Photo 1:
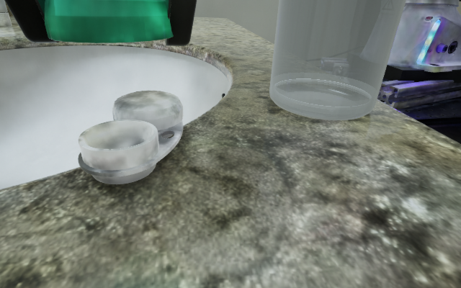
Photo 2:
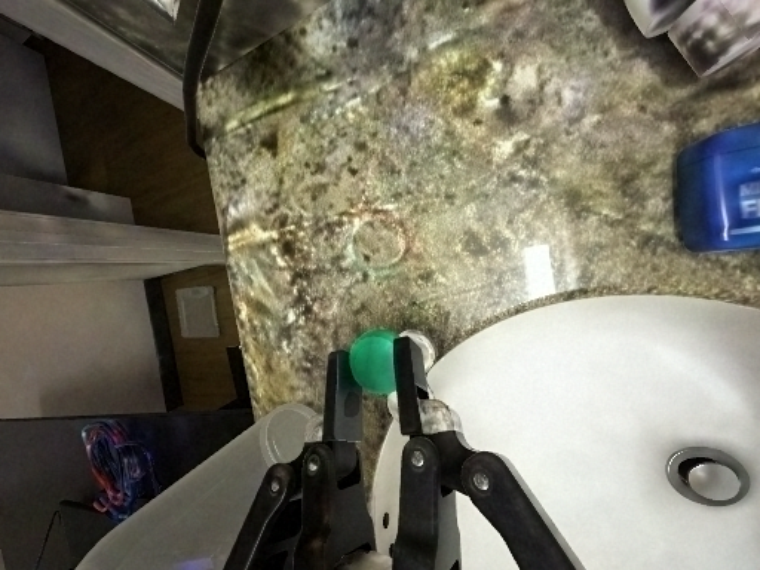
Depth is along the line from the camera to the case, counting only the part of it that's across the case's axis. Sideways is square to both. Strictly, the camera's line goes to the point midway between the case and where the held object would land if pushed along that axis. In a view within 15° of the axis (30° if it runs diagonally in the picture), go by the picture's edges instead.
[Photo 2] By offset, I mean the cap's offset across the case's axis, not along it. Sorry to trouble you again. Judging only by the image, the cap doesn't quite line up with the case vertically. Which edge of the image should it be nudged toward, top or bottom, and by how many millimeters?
Bottom, 9.8 mm
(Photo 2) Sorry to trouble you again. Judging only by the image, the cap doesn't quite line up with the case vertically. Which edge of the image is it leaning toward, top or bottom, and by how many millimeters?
Top, 9.8 mm
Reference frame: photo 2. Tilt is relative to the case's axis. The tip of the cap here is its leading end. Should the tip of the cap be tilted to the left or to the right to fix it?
The tip should be tilted to the right.
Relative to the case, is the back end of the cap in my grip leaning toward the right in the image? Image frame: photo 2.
Yes
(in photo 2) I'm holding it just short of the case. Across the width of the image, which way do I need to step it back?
To the right.
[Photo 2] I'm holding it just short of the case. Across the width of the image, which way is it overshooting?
To the left.
